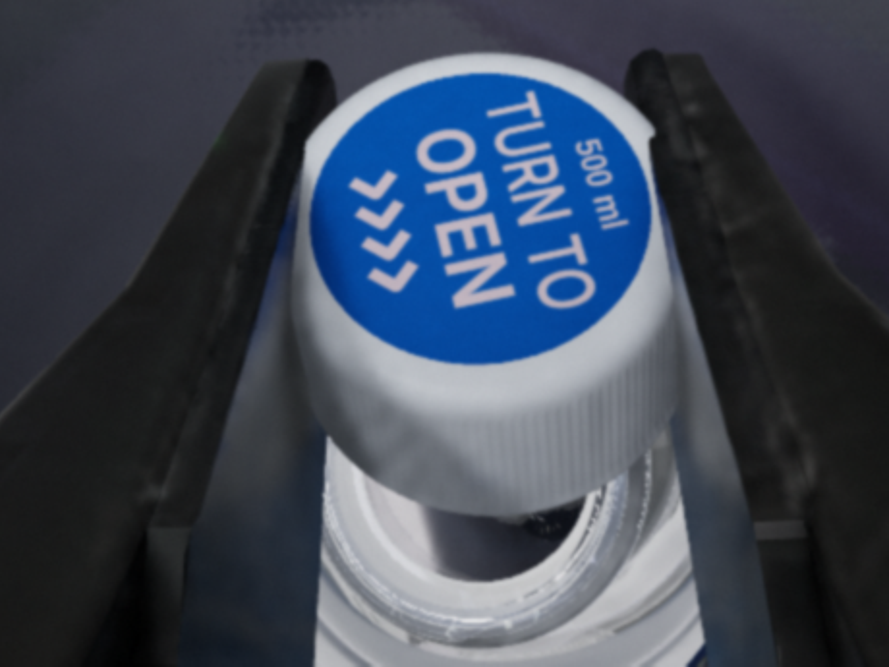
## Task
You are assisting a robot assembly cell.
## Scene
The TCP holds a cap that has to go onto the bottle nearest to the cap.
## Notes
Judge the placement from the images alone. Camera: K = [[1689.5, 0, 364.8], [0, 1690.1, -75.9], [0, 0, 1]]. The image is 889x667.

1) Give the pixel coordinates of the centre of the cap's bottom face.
(492, 324)
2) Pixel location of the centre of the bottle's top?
(463, 470)
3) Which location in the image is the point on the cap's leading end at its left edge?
(297, 327)
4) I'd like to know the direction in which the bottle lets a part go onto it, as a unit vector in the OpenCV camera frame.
[0.11, 0.27, 0.96]
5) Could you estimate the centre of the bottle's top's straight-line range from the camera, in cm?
14.7 cm
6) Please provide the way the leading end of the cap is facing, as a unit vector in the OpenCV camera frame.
[0.12, 0.67, 0.73]
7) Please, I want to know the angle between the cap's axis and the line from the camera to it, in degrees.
29°
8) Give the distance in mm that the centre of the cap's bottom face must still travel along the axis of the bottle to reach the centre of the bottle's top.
Hard to tell from nearly end-on: roughly 5 to 21 mm. A look from the side would help.
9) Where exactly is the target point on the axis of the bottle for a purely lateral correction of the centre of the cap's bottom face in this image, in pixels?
(456, 475)
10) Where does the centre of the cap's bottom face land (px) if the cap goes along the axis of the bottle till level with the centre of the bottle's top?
(497, 330)
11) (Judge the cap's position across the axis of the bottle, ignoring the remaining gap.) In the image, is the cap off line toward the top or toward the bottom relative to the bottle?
Toward the top
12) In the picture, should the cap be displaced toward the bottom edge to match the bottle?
Yes
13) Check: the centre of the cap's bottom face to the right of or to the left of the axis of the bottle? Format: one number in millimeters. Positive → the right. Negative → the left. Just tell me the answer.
3.0
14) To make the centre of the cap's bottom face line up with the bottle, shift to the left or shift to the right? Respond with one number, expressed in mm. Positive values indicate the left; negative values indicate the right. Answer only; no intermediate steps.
3.0
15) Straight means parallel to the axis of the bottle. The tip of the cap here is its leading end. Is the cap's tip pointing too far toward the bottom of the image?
Yes
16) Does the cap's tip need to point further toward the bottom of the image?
No
